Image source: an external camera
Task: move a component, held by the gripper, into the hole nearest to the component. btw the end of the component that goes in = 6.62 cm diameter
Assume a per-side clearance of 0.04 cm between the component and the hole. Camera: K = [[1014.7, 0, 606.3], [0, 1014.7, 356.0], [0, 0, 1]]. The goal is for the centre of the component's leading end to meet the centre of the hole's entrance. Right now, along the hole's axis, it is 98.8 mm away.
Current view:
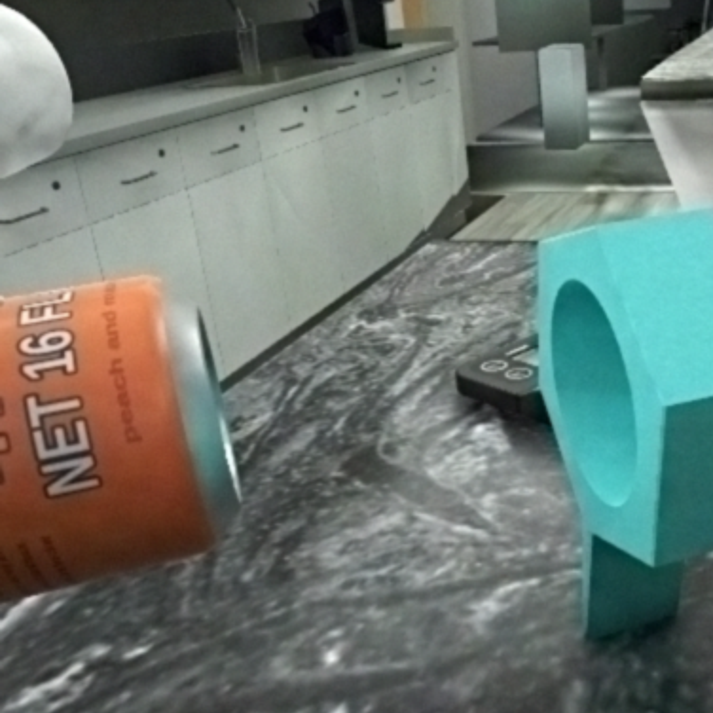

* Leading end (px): x=220, y=405
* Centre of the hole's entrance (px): x=590, y=393
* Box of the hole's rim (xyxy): [550, 279, 636, 506]
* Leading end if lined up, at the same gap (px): x=234, y=468
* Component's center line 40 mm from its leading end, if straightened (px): x=33, y=440
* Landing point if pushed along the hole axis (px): x=603, y=332
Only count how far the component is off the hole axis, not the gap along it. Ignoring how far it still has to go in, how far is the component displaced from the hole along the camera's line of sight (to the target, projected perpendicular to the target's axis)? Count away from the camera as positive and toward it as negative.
-21.6 mm
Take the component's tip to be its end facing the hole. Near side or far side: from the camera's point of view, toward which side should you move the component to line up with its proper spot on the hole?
Far side
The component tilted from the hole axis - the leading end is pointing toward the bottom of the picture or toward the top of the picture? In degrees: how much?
Up, 1°
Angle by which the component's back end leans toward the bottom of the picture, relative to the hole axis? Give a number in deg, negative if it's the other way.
1
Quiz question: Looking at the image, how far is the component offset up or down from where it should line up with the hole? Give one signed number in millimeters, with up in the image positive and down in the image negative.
+16.0 mm
